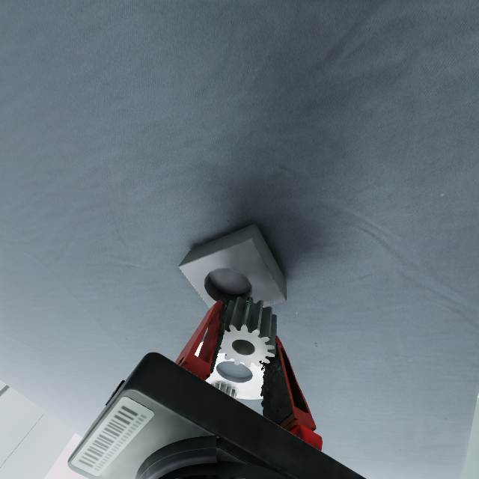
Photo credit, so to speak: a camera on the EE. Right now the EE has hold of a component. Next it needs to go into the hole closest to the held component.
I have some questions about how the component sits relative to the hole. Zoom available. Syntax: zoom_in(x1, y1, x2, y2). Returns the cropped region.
zoom_in(160, 220, 350, 410)
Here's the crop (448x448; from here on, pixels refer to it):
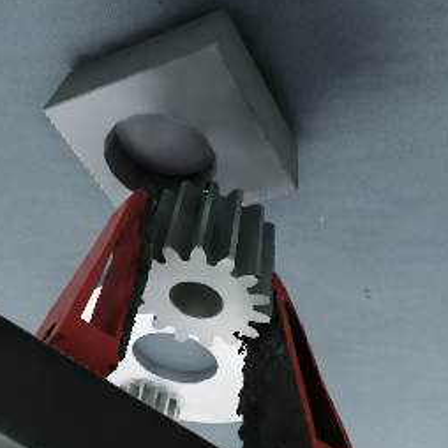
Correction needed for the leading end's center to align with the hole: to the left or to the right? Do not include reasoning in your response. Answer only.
left
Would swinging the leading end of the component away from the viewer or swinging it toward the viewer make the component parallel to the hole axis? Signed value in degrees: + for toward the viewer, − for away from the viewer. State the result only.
+1
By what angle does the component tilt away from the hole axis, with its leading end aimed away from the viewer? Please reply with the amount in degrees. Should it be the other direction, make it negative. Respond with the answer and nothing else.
+1
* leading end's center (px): (209, 229)
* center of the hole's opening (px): (159, 160)
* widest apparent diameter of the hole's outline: 116 px
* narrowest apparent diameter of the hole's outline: 85 px
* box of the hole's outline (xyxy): [104, 113, 216, 202]
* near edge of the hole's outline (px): (168, 115)
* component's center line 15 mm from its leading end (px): (202, 268)
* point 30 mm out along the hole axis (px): (138, 223)
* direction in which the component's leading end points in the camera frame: [0.19, -0.46, 0.87]
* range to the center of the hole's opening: 19.1 cm
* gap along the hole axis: 27 mm
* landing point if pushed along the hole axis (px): (219, 170)
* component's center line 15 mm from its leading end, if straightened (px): (202, 270)
